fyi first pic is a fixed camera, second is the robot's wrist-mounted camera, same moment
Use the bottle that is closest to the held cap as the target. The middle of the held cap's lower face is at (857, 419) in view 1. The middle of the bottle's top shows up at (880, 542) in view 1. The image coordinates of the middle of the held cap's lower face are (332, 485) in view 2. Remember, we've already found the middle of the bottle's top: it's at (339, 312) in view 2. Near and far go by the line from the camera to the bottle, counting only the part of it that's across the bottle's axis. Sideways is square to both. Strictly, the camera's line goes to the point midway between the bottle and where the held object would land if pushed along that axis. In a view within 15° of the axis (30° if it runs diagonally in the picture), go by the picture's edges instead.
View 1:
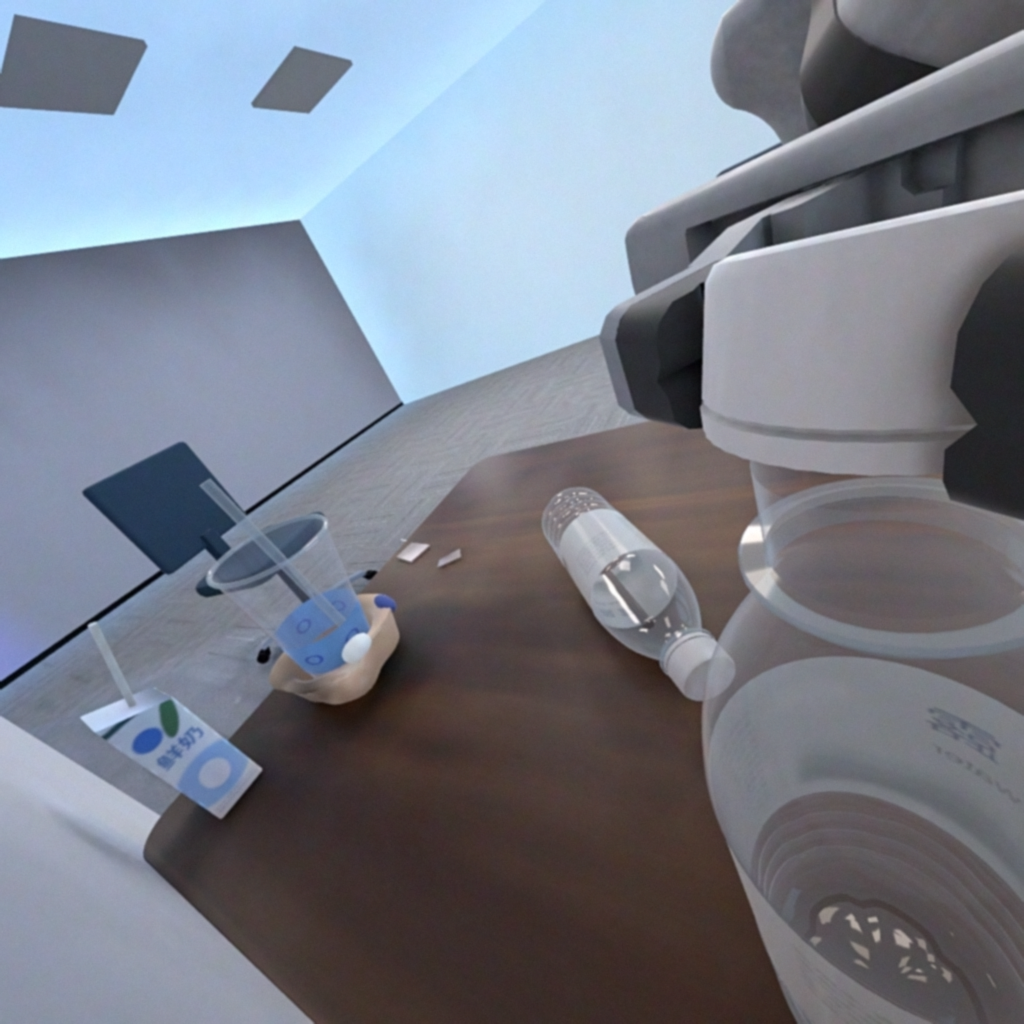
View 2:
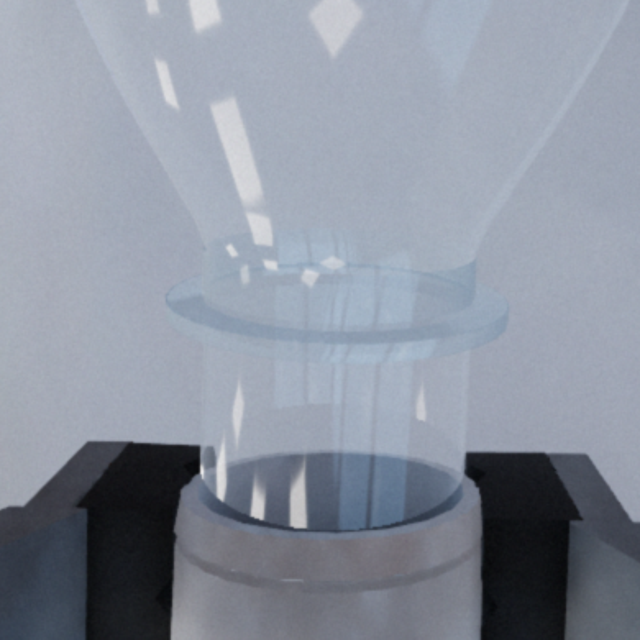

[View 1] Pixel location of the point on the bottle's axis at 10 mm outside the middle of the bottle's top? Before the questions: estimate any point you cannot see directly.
(879, 477)
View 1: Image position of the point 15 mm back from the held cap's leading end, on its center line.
(882, 264)
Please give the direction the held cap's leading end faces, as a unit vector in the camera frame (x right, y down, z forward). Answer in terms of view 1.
[0.19, 0.88, 0.43]
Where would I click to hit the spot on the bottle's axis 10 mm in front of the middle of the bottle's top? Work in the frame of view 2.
(336, 410)
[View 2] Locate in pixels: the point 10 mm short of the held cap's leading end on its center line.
(329, 589)
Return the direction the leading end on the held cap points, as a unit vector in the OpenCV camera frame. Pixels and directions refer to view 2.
[0.02, -0.98, 0.17]
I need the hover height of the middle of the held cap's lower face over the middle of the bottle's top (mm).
19.1 mm
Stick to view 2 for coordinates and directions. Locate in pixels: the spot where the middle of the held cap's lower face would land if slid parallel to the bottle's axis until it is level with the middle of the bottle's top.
(339, 305)
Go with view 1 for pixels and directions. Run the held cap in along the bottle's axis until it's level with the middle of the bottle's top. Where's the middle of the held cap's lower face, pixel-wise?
(862, 551)
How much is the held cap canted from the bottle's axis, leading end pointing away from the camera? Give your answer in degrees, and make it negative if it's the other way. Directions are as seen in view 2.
13
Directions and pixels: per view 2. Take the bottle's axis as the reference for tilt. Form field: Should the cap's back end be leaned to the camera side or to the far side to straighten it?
The back end should be leaned 13° to the far side.
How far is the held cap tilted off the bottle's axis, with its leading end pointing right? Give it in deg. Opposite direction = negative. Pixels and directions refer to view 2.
0
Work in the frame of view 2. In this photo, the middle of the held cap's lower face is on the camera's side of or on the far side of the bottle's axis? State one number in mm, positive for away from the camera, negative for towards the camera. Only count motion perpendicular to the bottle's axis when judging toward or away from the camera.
2.7
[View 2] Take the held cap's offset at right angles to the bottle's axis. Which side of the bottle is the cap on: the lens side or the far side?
the far side
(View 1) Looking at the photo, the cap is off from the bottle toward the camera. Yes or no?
Yes
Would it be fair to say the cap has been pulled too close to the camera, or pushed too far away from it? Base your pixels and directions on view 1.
pulled
